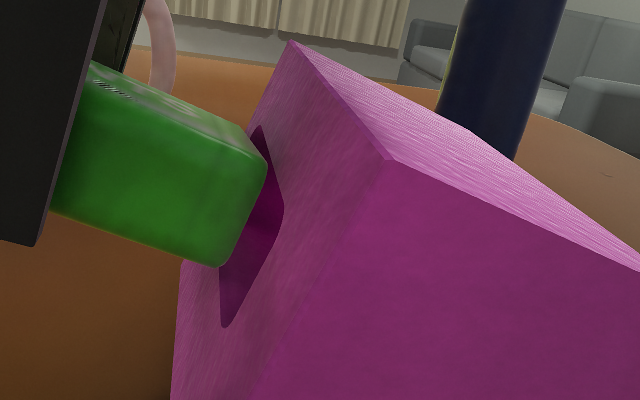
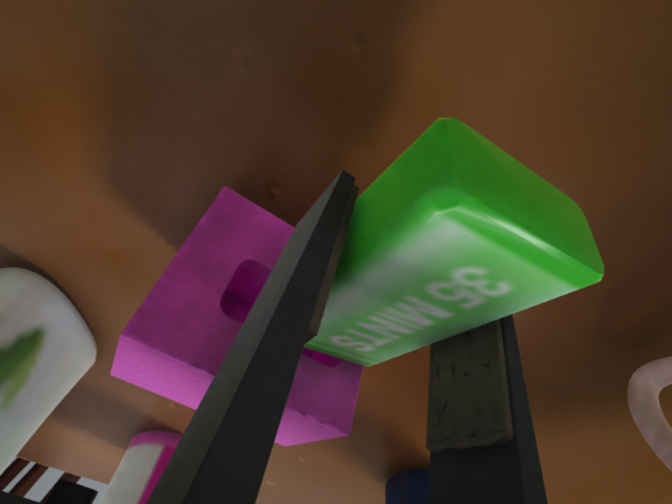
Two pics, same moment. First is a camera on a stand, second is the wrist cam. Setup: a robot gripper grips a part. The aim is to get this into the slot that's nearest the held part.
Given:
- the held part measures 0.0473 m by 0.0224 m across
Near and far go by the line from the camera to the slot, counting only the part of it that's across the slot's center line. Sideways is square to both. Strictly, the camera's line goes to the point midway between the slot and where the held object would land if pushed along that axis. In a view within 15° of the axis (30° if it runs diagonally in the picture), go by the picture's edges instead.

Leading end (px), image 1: [233, 189]
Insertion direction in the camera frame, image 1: [0.87, 0.35, 0.35]
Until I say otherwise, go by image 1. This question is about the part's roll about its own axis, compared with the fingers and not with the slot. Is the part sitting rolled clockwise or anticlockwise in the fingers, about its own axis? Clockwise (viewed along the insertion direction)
Anticlockwise
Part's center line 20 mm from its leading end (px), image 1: [142, 152]
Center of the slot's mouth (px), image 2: [291, 312]
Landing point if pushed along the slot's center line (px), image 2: [322, 324]
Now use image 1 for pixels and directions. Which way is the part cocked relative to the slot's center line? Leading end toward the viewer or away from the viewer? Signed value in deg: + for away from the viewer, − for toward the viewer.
-0.5
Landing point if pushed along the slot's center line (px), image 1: [236, 190]
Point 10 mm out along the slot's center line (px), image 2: [303, 303]
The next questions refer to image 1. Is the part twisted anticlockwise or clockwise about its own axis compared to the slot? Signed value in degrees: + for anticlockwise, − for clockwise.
9.6
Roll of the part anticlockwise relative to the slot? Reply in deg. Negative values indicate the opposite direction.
9.6
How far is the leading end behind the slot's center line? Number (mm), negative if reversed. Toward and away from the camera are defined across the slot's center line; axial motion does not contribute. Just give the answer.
13
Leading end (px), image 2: [323, 324]
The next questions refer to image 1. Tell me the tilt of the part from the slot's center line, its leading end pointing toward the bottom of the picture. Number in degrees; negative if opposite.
0.7
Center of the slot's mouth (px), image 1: [243, 211]
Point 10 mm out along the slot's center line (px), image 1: [194, 192]
